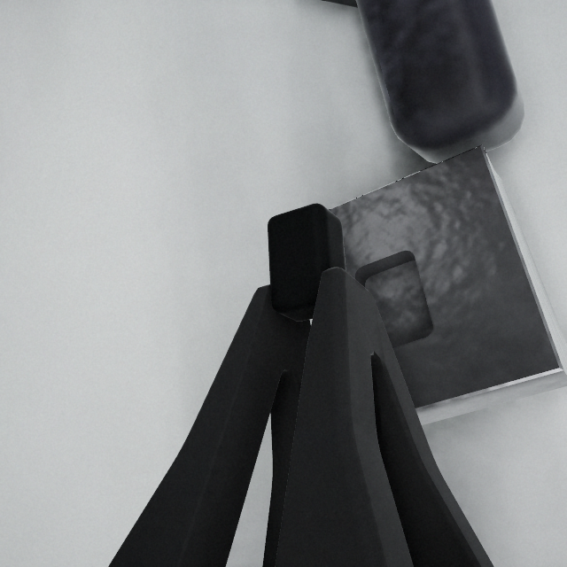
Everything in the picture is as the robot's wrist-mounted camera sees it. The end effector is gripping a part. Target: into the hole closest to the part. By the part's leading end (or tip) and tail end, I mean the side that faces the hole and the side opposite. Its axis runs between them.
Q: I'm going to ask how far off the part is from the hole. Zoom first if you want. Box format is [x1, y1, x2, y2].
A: [250, 190, 490, 430]
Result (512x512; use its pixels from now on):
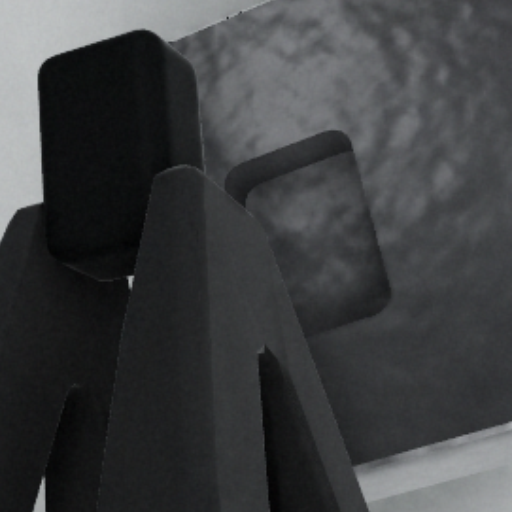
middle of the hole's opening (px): (303, 236)
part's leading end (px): (150, 174)
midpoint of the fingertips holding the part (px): (137, 211)
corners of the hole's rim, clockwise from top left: (220, 170), (345, 123), (396, 308), (260, 352)
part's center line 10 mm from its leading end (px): (94, 138)
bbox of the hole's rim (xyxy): [220, 123, 396, 352]
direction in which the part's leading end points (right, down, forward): [0.51, 0.28, 0.82]
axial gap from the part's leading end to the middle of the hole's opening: 30 mm
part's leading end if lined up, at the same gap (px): (186, 124)
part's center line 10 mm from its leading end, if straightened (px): (97, 129)
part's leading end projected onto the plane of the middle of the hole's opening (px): (272, 277)
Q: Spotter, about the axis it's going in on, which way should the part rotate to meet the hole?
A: Counterclockwise
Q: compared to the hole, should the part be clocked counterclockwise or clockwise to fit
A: counterclockwise
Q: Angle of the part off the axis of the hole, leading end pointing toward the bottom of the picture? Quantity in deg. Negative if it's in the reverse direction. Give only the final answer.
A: -4
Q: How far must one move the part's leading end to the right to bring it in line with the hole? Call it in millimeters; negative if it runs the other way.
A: 4
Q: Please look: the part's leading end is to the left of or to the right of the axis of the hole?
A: left
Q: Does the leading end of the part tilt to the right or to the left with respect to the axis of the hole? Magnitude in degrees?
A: right, 2°
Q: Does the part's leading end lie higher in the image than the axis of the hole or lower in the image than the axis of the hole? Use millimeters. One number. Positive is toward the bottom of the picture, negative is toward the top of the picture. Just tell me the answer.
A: 4
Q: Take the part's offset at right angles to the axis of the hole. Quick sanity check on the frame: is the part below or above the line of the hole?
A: Below
